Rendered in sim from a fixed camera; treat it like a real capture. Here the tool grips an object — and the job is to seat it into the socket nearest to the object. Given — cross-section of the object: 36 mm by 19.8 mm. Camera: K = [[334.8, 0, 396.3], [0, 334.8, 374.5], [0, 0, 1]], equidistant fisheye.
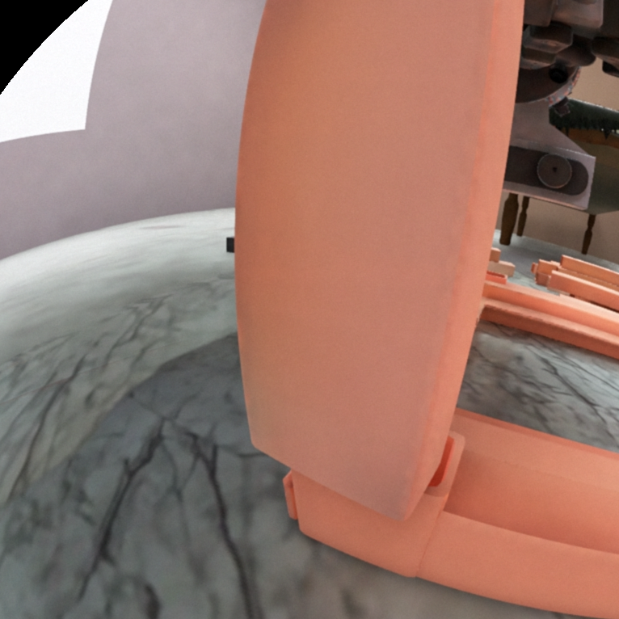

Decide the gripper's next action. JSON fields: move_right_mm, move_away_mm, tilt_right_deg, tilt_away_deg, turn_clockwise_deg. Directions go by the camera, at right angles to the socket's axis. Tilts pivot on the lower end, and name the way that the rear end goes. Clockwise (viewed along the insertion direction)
{"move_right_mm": 7.4, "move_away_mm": 12.9, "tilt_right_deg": 0, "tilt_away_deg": -1, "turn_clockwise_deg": -5}

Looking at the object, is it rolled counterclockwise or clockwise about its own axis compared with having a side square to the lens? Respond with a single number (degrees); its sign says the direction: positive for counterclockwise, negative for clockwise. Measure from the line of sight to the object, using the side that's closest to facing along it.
-30.7

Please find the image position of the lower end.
(345, 452)

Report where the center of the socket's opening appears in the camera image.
(379, 439)

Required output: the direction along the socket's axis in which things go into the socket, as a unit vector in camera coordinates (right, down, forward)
[-0.12, 0.86, 0.49]

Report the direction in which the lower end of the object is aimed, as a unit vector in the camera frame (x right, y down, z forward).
[-0.12, 0.87, 0.48]

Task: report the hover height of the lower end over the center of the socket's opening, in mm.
6.7 mm

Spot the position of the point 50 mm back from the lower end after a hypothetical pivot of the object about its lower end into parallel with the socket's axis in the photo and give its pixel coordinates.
(364, 182)

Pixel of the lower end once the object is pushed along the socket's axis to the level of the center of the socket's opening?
(344, 474)
